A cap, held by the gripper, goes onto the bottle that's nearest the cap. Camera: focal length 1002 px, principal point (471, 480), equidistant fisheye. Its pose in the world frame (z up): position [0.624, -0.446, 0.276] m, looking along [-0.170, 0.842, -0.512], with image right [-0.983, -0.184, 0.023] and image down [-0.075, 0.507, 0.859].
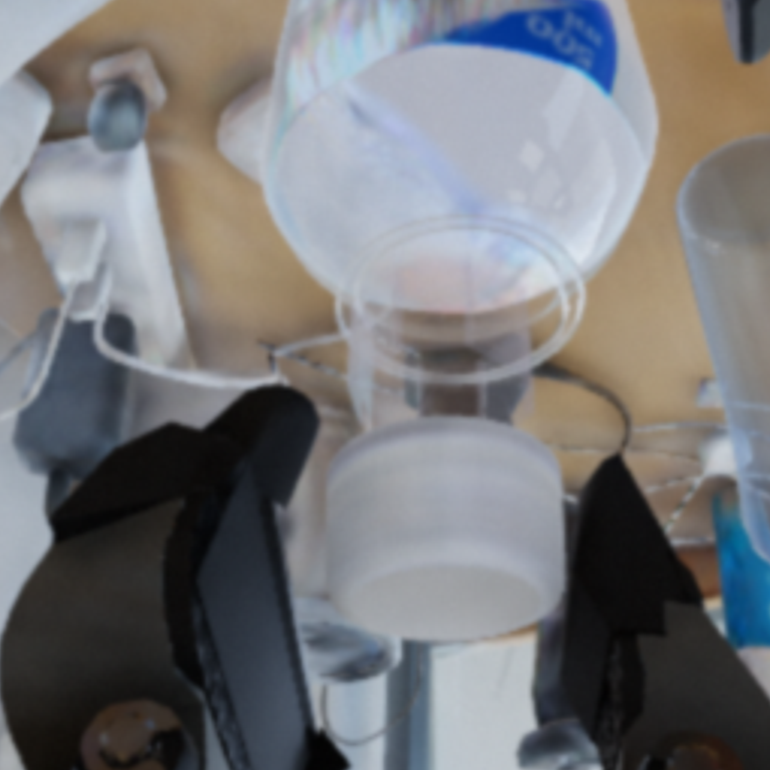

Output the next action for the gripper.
Move the cap 7.1 mm nearer to the camera. Then push it straight on.
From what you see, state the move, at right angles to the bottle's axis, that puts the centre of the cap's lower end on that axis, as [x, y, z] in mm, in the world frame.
[1.3, -7.0, 0.0]
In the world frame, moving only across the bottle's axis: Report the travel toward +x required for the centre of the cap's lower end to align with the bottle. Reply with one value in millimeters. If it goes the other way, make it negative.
1.3
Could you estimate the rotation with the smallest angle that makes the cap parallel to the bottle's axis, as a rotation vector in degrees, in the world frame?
[1, 0, 0]
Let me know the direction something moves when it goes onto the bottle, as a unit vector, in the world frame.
[0.00, 0.00, -1.00]
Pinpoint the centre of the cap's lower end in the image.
(444, 478)
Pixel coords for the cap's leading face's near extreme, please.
(443, 414)
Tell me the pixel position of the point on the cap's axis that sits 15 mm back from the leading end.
(445, 586)
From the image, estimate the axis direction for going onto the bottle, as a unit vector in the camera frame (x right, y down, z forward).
[-0.02, -0.86, 0.51]
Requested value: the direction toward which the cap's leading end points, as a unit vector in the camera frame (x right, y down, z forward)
[-0.03, -0.87, 0.49]
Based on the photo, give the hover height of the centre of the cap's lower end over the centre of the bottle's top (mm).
7.4 mm
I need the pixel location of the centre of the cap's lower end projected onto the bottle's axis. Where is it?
(443, 448)
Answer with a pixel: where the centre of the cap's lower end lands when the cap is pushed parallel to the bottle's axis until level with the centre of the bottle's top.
(443, 430)
